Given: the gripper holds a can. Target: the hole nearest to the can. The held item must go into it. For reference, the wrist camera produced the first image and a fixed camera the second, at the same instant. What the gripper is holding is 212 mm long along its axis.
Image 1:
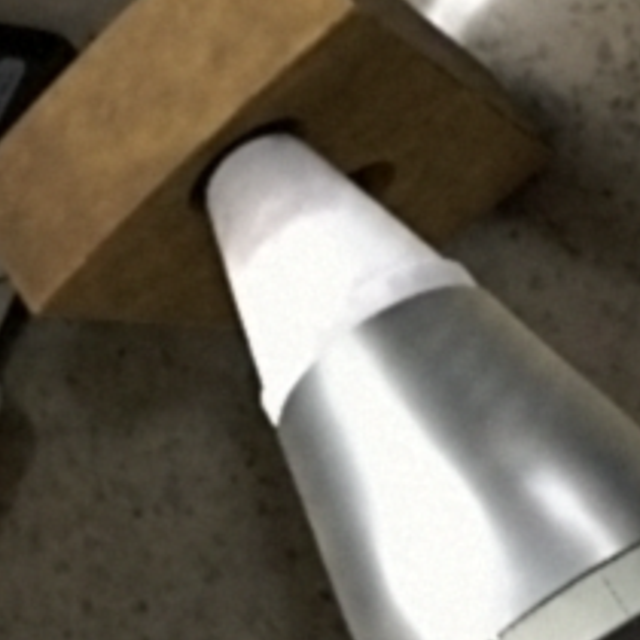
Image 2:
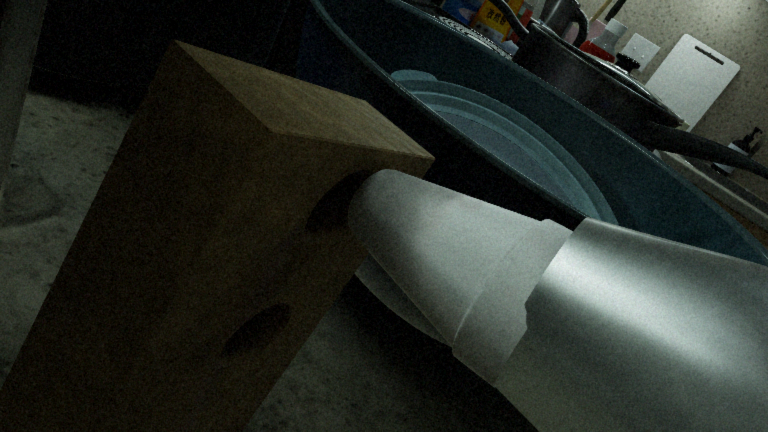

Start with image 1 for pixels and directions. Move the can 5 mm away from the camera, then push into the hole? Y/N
No. Tilt the can's tail end 2° right and 9° away from the camera, pivoting on its leading end. Then make that move, and guide it straight in.
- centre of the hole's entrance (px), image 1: x=248, y=166
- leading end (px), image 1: x=250, y=165
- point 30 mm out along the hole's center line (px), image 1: x=346, y=301
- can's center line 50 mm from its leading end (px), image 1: x=404, y=399
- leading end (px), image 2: x=365, y=197
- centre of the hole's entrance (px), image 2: x=342, y=207
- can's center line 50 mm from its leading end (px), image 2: x=557, y=317
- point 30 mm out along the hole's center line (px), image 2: x=434, y=293
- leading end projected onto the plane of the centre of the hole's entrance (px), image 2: x=358, y=190
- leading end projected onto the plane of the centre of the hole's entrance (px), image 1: x=241, y=154
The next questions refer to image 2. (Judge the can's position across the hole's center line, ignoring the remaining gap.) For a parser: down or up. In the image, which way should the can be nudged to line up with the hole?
down
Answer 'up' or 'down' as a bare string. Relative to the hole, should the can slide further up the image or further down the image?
down
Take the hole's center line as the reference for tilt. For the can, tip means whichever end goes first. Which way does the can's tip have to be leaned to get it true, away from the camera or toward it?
Toward
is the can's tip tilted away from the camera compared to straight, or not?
yes
